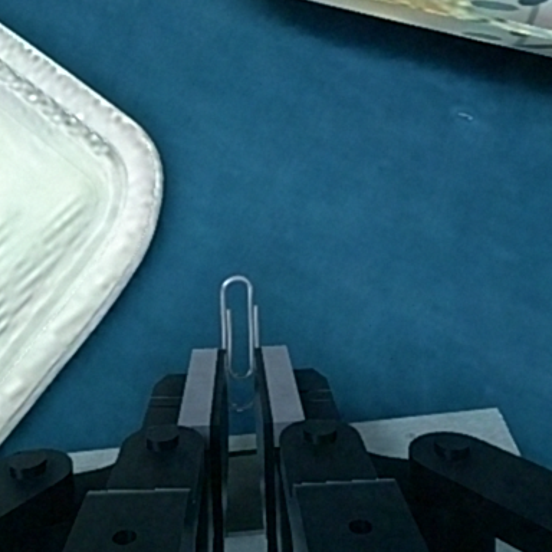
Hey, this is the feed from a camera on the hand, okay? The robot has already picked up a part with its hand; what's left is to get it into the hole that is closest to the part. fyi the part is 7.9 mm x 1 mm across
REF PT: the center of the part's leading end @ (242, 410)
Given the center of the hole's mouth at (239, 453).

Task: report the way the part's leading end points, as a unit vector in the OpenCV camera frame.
[0.03, 1.00, 0.09]
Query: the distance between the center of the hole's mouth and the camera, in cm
17.2 cm
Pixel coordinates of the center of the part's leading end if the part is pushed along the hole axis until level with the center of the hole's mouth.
(252, 462)
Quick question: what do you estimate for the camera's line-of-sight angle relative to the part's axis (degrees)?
65
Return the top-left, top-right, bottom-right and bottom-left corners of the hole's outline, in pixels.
(218, 452), (260, 448), (259, 454), (217, 458)
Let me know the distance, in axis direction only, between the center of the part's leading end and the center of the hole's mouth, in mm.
11.6
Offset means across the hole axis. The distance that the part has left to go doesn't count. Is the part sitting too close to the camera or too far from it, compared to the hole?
Too close
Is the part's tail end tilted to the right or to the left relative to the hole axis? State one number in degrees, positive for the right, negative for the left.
8
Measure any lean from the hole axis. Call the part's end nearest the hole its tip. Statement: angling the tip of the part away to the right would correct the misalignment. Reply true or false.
true
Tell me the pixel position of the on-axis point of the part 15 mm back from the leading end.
(240, 339)
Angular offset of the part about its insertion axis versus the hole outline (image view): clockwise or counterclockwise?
counterclockwise
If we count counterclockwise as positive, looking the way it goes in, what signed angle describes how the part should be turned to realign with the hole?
-25°
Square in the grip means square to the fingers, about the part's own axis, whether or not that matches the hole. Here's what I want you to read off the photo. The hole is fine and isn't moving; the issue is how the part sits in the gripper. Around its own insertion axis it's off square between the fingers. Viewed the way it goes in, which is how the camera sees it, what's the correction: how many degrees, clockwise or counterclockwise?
17 degrees clockwise
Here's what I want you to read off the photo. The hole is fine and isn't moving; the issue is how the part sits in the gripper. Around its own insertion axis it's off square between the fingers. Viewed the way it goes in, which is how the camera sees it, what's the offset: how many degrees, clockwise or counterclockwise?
17 degrees counterclockwise
